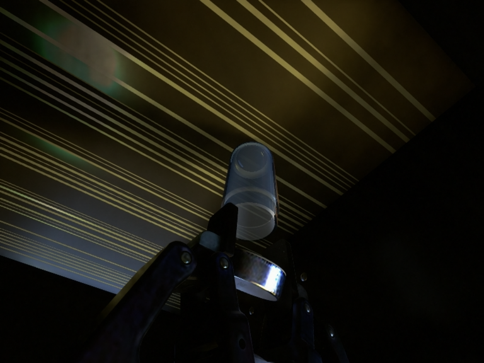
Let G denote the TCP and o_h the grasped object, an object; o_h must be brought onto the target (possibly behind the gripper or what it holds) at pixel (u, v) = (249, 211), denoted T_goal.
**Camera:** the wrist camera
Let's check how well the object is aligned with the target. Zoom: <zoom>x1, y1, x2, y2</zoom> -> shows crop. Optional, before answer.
<zoom>150, 150, 340, 340</zoom>
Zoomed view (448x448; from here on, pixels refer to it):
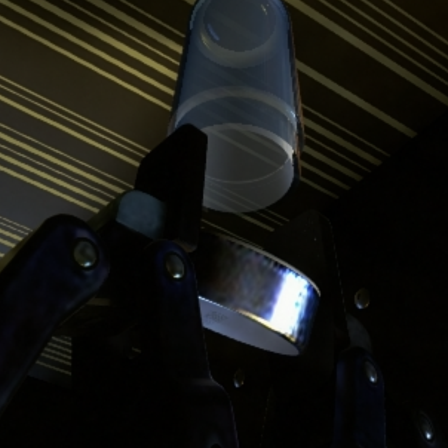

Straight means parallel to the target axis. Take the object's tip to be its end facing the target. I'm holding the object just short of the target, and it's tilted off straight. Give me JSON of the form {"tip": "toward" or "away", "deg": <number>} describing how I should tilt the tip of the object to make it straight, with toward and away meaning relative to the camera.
{"tip": "away", "deg": 21}

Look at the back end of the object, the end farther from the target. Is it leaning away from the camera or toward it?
Away

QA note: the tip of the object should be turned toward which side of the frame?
Left
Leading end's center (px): (232, 263)
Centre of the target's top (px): (235, 145)
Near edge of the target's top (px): (236, 91)
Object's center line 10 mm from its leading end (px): (218, 303)
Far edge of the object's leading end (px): (241, 285)
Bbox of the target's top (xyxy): [169, 92, 302, 191]
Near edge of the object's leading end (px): (222, 233)
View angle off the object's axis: 77°
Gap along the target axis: 42.2 mm
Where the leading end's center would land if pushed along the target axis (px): (236, 145)
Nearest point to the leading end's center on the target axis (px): (231, 262)
